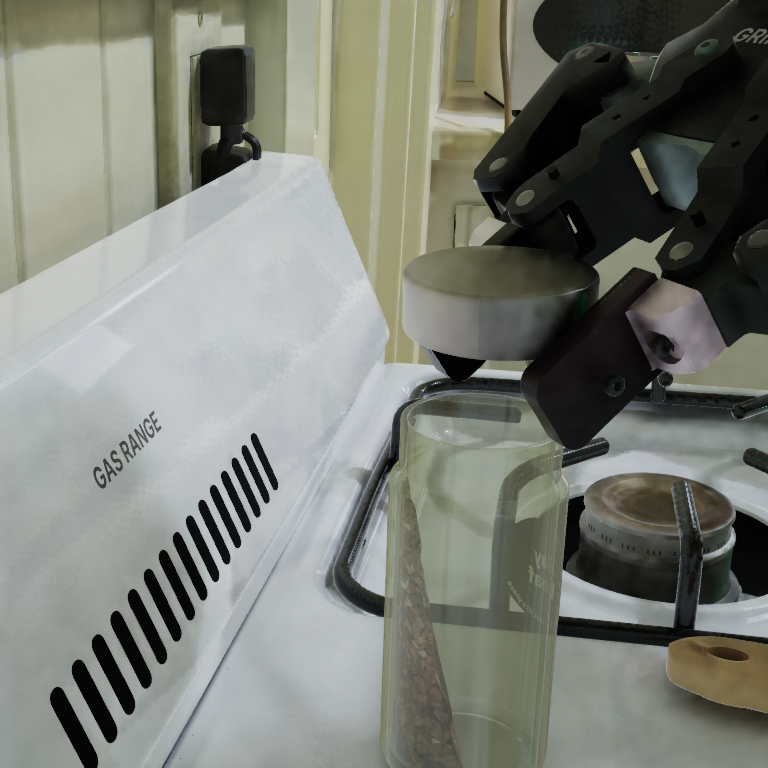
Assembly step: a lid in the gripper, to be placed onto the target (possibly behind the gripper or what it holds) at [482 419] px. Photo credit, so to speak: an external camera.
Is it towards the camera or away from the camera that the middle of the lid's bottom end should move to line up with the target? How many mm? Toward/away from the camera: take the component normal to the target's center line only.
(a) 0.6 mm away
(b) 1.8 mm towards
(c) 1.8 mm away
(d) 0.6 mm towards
b
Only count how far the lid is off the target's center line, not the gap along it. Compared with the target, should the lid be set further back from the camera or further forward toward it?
Further forward
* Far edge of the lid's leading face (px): [499, 300]
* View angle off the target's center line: 69 deg
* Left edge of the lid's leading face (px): [402, 325]
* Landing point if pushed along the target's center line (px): [493, 417]
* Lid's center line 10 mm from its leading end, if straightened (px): [500, 286]
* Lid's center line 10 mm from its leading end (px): [500, 286]
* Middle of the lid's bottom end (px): [498, 329]
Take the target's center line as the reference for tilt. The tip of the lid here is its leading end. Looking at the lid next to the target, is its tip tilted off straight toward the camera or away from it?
Its tip is tilted off away from the camera.
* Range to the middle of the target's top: 27.9 cm
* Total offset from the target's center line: 3.1 mm
